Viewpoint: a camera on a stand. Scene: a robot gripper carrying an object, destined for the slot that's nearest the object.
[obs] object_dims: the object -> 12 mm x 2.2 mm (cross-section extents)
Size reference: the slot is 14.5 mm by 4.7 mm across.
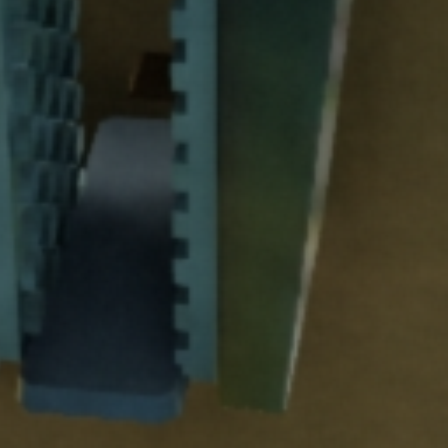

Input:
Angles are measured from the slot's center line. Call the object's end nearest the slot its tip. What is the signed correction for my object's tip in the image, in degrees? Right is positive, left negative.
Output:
2°
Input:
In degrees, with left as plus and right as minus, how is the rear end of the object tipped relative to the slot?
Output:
-2°
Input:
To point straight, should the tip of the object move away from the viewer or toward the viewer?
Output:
away
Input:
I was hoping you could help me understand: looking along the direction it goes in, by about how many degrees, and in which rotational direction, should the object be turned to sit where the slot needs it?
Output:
3° clockwise
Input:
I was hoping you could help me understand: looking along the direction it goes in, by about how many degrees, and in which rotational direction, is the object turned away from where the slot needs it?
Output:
3° counterclockwise
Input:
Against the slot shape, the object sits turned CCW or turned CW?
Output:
CCW
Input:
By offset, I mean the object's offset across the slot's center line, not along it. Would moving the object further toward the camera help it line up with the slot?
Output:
Yes
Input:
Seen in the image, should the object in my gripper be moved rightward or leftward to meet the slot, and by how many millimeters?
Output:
Rightward, 2.2 mm
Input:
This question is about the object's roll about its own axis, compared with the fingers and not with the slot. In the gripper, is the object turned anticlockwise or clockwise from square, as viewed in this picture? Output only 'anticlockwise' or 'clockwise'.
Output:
anticlockwise
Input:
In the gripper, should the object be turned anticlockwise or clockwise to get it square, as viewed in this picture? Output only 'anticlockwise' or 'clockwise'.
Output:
clockwise
